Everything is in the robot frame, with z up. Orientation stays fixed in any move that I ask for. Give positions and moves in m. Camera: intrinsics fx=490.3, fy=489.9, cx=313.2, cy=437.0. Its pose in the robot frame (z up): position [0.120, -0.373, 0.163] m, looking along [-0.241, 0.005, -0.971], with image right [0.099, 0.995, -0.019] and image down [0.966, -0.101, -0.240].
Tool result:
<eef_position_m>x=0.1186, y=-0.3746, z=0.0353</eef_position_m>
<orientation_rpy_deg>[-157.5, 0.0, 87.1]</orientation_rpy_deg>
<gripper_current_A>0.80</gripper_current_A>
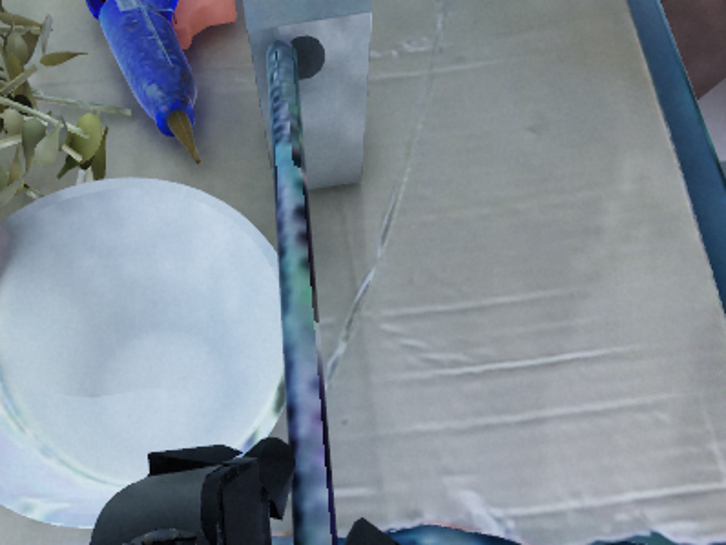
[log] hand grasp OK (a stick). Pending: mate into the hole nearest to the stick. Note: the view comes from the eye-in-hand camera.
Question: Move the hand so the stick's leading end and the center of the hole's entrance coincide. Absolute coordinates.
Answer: x=0.1176, y=-0.3672, z=0.0329
